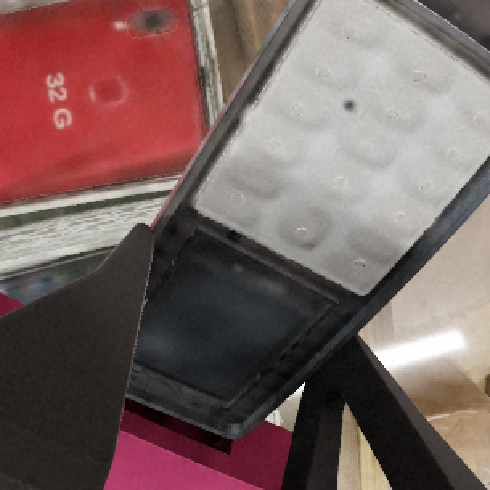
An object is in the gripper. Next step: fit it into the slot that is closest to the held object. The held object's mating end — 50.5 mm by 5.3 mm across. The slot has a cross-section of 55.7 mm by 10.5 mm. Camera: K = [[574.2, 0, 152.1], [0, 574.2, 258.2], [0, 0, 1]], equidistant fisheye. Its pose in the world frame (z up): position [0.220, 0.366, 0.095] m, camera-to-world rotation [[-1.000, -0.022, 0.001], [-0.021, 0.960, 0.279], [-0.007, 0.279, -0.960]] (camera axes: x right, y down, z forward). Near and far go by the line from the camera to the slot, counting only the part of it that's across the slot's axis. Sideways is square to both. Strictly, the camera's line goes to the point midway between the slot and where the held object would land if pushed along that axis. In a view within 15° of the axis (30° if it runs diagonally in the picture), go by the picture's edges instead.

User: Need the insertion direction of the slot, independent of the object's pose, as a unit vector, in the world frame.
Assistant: [0.42, 0.82, -0.39]

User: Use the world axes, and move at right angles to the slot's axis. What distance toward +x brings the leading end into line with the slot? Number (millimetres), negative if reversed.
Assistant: 3.3

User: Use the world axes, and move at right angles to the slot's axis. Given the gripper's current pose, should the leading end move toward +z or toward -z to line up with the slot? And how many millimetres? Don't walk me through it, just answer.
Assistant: +z, 0.6 mm

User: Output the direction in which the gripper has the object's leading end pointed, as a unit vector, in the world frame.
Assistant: [0.41, 0.82, -0.40]

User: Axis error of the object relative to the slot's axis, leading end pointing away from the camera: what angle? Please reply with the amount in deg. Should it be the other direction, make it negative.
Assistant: 1

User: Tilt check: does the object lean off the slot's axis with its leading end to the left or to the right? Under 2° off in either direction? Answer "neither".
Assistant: neither
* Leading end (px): (155, 402)
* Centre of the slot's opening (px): (142, 400)
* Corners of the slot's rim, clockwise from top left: (51, 339), (234, 425), (230, 455), (38, 368)
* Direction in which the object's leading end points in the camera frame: [-0.42, 0.67, 0.61]
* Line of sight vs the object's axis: 41°
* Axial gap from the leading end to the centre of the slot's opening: 0.6 mm
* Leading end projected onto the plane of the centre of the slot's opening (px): (154, 403)
